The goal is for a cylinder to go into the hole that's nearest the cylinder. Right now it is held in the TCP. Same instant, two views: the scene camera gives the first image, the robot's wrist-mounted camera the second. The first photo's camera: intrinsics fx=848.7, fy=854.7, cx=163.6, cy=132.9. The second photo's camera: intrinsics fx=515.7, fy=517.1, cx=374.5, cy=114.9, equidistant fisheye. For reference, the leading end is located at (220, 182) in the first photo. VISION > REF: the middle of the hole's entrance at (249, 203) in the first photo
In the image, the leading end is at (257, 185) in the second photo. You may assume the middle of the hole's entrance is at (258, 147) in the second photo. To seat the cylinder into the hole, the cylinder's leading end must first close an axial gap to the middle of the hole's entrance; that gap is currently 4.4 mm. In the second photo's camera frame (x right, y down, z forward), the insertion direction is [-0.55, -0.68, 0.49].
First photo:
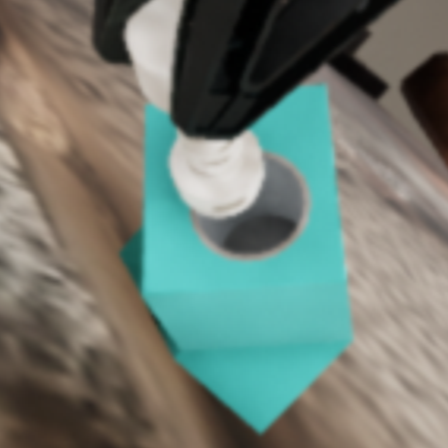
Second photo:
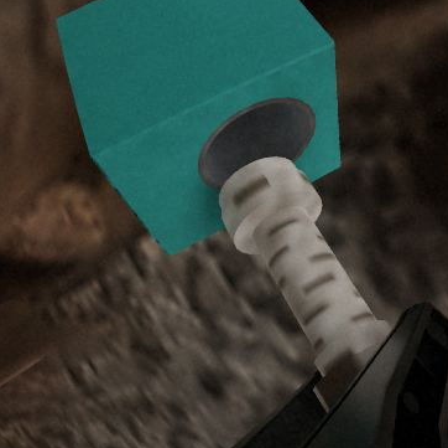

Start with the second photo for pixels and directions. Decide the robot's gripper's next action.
Swing the cylinder's tail end 3° further from the camera, pivoting on its leading end. Move the cylinder 4 mm to the right and 5 mm nearer to the camera. Then push it straight in.
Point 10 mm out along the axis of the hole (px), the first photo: (242, 182)
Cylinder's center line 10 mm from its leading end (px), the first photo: (215, 158)
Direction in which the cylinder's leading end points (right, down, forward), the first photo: [0.17, 0.52, 0.84]
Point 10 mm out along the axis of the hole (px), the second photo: (282, 185)
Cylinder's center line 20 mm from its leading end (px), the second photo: (303, 266)
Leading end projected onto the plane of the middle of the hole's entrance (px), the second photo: (247, 169)
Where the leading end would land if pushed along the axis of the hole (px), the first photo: (224, 191)
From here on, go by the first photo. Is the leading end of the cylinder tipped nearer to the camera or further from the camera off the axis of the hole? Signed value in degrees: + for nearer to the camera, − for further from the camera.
1
